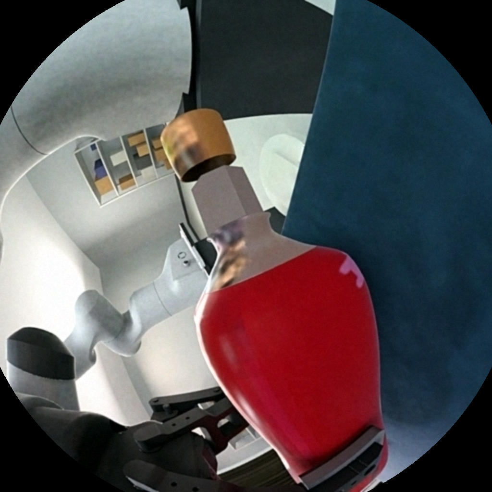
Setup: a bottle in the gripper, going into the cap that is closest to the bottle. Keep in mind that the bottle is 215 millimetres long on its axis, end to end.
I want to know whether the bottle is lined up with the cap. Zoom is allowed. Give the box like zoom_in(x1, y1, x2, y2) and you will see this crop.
zoom_in(110, 80, 360, 330)
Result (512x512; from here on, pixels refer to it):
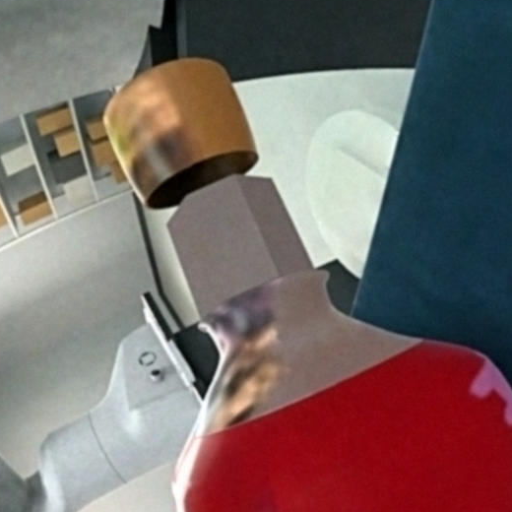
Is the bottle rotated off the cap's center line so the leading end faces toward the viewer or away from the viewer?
Away
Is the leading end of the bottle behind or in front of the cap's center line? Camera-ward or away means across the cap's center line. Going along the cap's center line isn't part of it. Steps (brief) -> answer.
Leading end at (223, 209), cap at (201, 181)
Gap along the axis ≈ 8.6 mm
Pushed straight in, it lands at (207, 174)
Its miss has a component of 4.4 px toward the viewer
Scale that way ≈ 1.3 px/mm
Offset = 4.4 / 1.3 = 3.4 mm
=> In front
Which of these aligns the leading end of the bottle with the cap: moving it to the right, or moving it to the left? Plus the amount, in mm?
Left, 1.8 mm
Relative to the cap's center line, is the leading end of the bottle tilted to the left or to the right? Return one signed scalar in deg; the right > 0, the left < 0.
1
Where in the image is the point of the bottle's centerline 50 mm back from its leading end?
(318, 435)
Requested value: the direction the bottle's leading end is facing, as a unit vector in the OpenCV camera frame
[-0.39, -0.92, 0.11]
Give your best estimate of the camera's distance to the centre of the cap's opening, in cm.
8.9 cm
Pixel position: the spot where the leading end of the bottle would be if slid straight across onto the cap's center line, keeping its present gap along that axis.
(216, 215)
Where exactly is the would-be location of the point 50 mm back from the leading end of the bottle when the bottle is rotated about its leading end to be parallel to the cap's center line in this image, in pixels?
(315, 418)
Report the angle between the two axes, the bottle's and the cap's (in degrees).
16°
